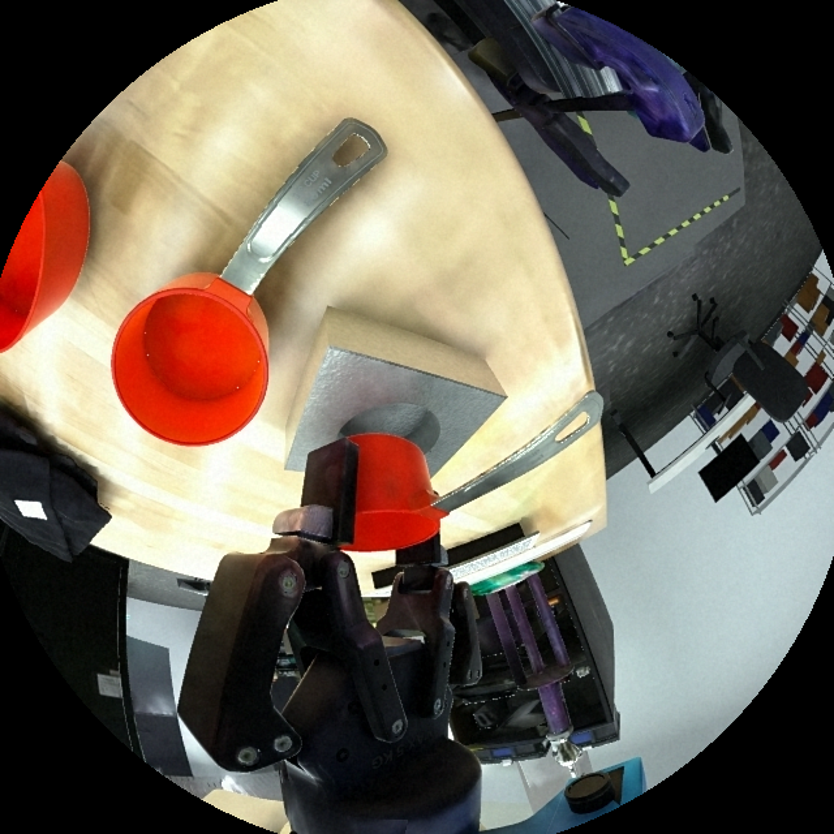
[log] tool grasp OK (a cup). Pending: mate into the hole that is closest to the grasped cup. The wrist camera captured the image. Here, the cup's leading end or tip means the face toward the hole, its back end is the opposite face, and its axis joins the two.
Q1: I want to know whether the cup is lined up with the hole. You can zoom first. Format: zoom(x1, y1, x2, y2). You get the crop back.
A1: zoom(210, 370, 490, 650)
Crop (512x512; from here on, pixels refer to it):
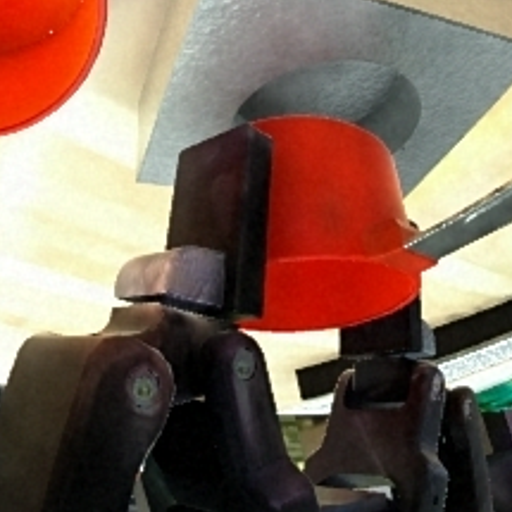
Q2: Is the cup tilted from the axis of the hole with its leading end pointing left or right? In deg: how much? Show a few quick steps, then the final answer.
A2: Leading end at (293, 171)
30 mm back along its center line: (302, 282)
If it were straight, that would be at (315, 279)
The difference has a component of 12.7 px left
At about 4.39 px/mm, that's 12.7 / 4.39 = 2.9 mm
Its back end leans asin(2.9 / 30) = 6° that way, so its leading end points right
=> Right, 6 degrees
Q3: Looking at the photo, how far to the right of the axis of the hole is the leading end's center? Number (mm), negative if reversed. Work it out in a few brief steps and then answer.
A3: Leading end at (293, 171), hole at (327, 129)
Gap along the axis ≈ 12.3 mm
Pushed straight in, it lands at (286, 132)
Its miss has a component of 40.6 px left
Scale that way ≈ 3.71 px/mm
Offset = 40.6 / 3.71 = 10.9 mm
=> -10.9
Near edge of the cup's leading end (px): (277, 112)
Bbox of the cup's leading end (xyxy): [196, 110, 390, 215]
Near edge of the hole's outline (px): (317, 63)
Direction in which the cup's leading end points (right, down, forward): [-0.15, -0.76, 0.64]
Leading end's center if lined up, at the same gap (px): (336, 167)
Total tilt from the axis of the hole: 6 degrees
